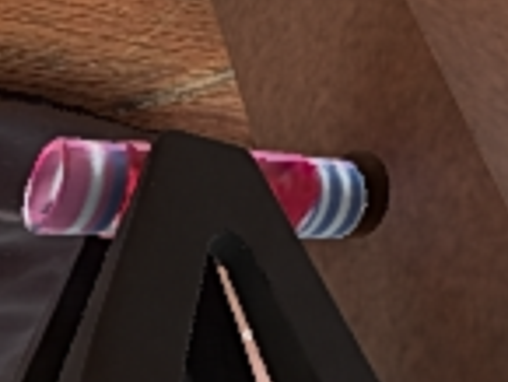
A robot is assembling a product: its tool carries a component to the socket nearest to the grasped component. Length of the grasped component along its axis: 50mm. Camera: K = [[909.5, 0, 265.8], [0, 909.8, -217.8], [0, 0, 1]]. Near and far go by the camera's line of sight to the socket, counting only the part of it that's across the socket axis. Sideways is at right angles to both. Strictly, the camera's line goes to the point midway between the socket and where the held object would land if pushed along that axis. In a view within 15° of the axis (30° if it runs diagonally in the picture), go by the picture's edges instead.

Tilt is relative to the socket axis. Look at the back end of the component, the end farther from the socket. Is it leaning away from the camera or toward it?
Away
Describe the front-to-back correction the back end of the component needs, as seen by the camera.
Leaning toward the camera
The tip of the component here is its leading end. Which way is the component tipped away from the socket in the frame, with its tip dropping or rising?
dropping
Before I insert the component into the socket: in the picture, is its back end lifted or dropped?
Lifted
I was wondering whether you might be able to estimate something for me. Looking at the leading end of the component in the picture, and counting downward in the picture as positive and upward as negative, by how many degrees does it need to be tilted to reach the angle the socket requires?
-3°
